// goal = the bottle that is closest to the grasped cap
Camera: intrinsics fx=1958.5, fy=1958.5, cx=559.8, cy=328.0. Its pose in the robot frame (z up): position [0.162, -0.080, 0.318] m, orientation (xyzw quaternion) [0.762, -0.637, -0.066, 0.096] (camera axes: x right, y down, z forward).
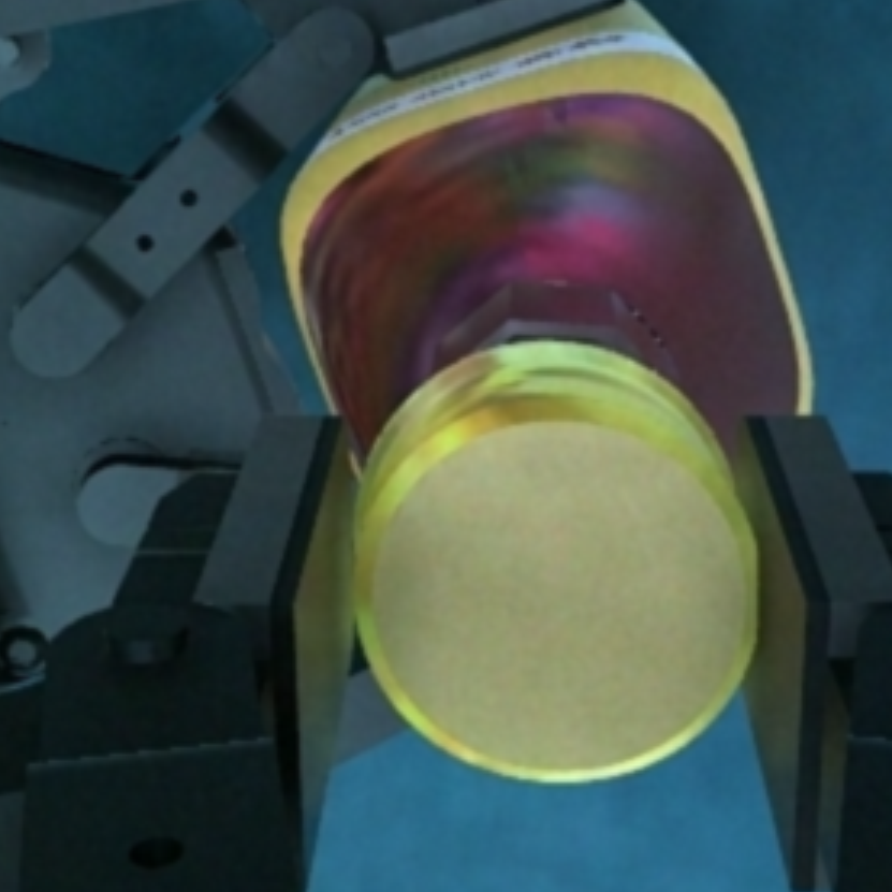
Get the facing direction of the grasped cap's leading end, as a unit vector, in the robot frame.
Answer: [-0.08, -0.01, -1.00]
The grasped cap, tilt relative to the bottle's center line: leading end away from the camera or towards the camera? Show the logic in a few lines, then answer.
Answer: Leading end at [546, 524]
20 mm back along its center line: [551, 588]
If it were straight, that would be at [550, 609]
The difference has a component of 20.7 px towards the camera
At about 12.17 px/mm, that's 20.7 / 12.17 = 1.7 mm
Its tail end leans asin(1.7 / 20) = 5° that way, so its leading end points away from the camera
Final answer: Away
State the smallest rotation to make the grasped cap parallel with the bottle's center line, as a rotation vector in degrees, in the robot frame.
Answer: [1, -5, 0]
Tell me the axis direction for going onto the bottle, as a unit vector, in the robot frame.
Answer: [0.00, 0.00, -1.00]
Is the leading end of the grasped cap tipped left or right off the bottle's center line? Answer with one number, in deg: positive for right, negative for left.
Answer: -1
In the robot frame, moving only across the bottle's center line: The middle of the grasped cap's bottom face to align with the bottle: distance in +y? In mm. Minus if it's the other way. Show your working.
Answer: Move right ≈ 1.0 mm, along [0.23, -0.97, 0.00]
Move away from the camera ≈ 0.6 mm, along [-0.97, -0.23, 0.00]
y: 1.0 × -0.97 + 0.6 × -0.23 = -1.1 mm
Final answer: -1.1
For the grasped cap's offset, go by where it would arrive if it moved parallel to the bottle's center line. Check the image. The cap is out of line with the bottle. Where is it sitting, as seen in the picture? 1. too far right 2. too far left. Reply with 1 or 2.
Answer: 2
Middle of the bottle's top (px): [553, 448]
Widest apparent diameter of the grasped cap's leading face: 380 px
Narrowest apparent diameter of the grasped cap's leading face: 361 px
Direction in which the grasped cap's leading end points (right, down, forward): [-0.03, -0.15, 0.99]
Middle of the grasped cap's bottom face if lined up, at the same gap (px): [558, 531]
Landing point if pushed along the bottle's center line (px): [543, 443]
